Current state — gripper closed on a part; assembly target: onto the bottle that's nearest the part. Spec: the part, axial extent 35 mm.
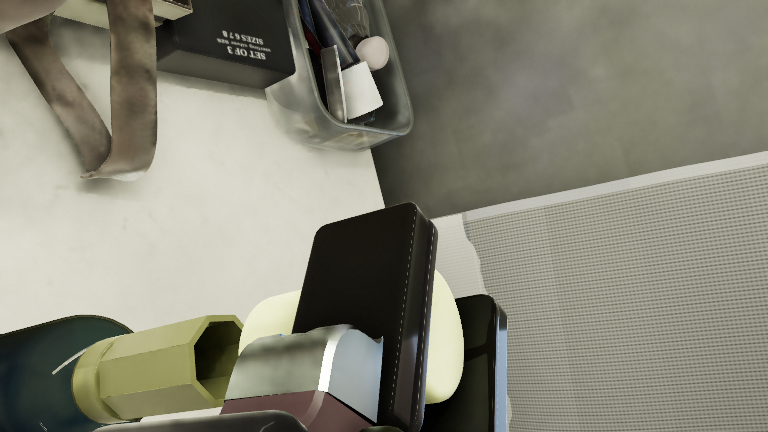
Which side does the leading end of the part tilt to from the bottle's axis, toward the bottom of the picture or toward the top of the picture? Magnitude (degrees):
1 deg down

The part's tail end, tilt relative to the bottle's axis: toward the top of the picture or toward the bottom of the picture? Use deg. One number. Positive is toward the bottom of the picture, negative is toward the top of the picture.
-1

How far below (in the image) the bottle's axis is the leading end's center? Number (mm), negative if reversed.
1.6

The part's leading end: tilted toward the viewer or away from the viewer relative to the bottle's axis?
Toward

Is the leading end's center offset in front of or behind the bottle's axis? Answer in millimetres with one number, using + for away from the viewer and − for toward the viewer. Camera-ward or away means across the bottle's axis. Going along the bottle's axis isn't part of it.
-2.4

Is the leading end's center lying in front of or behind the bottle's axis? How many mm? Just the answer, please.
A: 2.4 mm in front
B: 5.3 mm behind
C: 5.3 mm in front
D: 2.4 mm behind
A

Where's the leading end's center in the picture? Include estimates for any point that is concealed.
[279, 358]

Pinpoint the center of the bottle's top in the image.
[225, 359]

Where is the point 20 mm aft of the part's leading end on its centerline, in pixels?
[363, 342]

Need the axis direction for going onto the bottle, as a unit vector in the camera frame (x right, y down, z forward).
[-0.83, 0.24, 0.50]

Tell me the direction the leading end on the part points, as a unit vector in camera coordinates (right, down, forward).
[-0.86, 0.25, 0.45]

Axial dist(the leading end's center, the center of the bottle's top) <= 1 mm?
No

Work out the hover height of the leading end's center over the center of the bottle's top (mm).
17.6

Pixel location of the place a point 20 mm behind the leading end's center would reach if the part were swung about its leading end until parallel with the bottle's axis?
[361, 344]

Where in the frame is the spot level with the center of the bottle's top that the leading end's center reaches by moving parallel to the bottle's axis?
[218, 368]

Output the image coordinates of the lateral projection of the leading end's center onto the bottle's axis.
[286, 348]
